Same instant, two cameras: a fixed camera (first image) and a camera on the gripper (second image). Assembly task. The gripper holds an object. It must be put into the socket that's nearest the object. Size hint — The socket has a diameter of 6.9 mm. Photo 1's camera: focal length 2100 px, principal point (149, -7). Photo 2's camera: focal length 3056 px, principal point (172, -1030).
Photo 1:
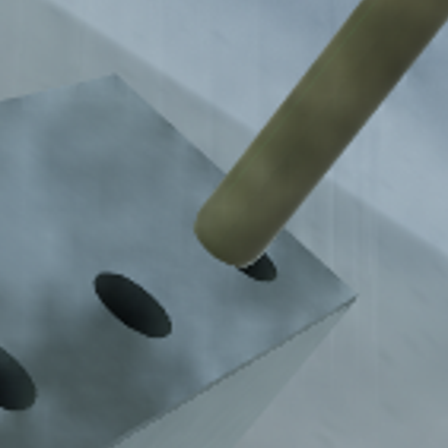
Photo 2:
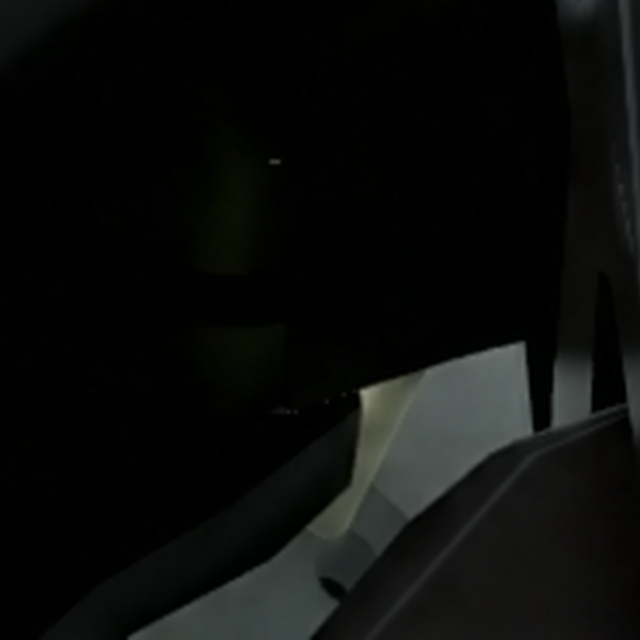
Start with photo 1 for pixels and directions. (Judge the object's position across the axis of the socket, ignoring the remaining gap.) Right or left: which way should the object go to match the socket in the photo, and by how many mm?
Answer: Left, 2.4 mm

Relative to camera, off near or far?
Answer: Far
